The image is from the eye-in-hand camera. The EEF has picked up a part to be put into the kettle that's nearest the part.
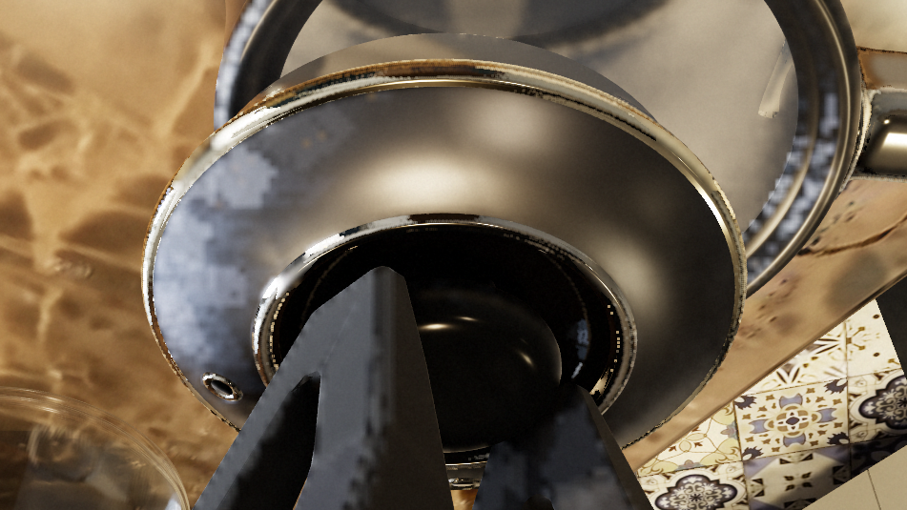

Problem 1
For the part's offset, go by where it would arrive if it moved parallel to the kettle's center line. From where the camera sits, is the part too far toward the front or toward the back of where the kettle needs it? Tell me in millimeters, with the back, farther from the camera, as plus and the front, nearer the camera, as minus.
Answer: +6.4 mm
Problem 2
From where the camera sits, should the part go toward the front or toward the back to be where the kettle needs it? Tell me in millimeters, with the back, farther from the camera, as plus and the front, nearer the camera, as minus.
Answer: -6.4 mm
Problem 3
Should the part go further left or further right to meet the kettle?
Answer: right
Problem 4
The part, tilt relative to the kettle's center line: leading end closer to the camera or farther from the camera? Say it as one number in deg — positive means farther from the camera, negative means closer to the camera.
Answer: 0
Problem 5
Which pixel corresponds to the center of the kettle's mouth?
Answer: [537, 167]
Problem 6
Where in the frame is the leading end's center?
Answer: [446, 241]
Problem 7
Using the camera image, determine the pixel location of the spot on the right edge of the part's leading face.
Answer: [693, 232]
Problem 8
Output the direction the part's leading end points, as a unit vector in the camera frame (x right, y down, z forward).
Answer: [-0.01, -0.70, 0.71]
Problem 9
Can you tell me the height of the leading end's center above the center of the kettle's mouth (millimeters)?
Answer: 7.8 mm
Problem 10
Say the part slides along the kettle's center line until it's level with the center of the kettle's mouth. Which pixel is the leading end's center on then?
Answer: [446, 205]
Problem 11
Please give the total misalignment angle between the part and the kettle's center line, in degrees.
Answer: 0°
